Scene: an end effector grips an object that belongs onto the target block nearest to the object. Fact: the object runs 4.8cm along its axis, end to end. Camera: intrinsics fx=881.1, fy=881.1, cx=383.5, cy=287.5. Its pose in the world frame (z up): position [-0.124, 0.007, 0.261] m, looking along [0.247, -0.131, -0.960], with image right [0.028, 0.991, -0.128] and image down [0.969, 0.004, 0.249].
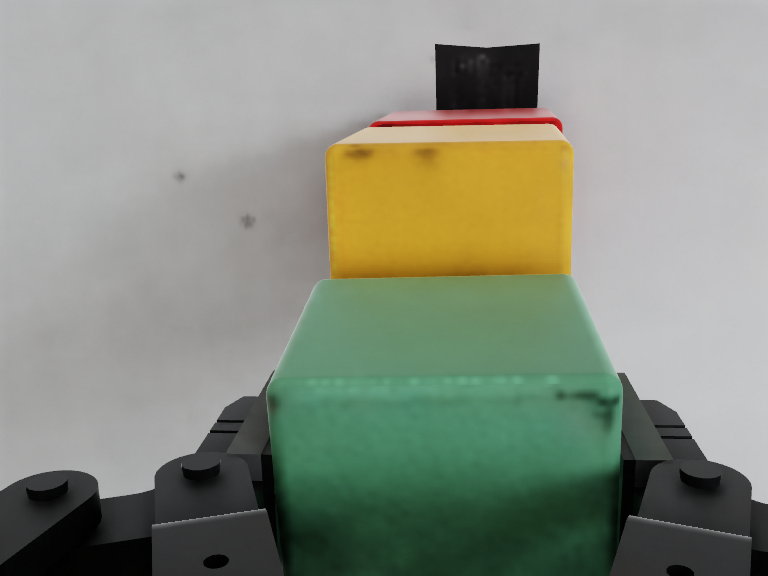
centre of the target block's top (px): (447, 266)
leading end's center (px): (446, 392)
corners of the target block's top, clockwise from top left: (324, 146), (573, 142), (567, 382), (334, 378)
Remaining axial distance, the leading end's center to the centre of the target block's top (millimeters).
Hard to tell from nearly end-on: probably 0 to 18 mm. A look from the side would help.
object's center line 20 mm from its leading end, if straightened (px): (439, 436)
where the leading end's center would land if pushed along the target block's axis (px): (449, 376)
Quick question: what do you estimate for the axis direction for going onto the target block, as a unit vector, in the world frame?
[0.00, 0.00, -1.00]
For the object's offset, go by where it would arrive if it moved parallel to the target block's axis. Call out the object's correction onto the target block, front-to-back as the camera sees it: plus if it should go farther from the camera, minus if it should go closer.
-22 mm
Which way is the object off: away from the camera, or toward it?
away
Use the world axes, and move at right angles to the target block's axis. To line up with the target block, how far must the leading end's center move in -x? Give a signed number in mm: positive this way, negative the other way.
22
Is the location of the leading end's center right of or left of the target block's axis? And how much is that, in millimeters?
right, 5 mm
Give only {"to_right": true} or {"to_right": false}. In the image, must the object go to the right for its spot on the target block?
{"to_right": false}
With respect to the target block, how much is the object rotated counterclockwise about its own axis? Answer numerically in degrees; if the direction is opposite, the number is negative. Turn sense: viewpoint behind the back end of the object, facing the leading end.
1
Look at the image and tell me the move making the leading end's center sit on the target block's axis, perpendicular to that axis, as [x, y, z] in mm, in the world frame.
[-22.4, -0.1, 0.0]
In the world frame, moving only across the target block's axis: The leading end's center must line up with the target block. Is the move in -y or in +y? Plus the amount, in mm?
0 mm
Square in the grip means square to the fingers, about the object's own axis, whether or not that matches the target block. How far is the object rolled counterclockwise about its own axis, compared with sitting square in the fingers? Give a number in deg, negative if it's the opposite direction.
1
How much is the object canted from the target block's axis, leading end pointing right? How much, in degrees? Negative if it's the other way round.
-4
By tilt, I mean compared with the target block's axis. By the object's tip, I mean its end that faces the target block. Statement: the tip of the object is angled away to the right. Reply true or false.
false
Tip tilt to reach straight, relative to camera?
3° away from the camera.
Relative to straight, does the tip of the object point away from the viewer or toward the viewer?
toward
